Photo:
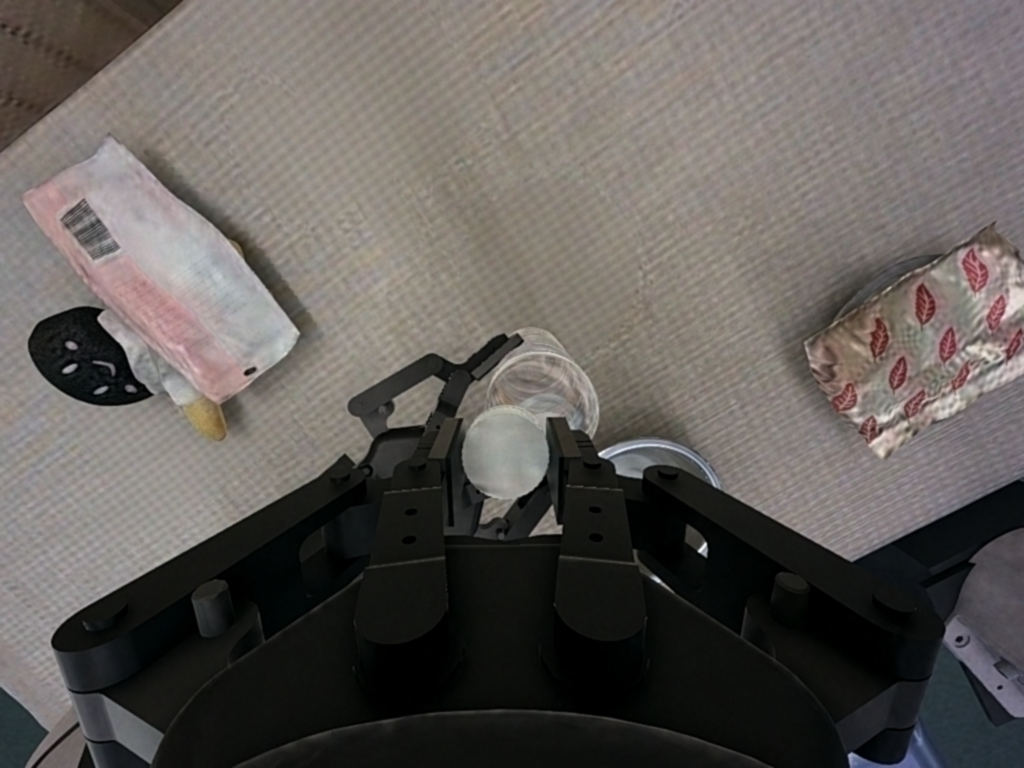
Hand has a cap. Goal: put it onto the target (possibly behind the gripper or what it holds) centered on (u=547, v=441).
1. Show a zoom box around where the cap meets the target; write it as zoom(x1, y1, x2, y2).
zoom(370, 310, 600, 540)
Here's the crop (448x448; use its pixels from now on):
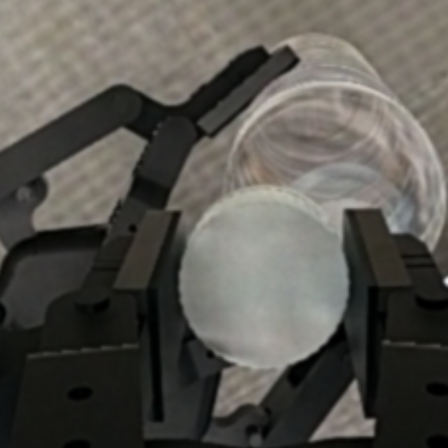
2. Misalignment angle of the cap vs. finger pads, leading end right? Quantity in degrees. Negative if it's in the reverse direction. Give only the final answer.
0.8
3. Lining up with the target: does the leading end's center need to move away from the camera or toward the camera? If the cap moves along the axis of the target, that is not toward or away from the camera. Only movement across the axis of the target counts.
away
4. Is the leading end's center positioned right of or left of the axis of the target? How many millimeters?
left, 16.2 mm
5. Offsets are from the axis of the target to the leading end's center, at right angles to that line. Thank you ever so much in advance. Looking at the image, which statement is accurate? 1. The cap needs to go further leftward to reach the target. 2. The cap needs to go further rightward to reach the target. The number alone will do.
2
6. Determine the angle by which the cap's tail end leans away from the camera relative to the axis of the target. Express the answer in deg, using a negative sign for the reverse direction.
-7.5
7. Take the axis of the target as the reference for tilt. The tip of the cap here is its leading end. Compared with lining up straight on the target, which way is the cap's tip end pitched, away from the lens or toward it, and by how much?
Away from the lens, 7.5°
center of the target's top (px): (346, 256)
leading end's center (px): (264, 264)
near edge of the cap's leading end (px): (257, 185)
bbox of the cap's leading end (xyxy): [185, 185, 343, 343]
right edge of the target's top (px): (407, 252)
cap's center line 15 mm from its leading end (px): (262, 284)
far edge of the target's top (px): (350, 313)
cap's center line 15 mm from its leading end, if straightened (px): (262, 295)
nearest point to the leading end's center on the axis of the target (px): (350, 275)
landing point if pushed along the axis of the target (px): (265, 246)
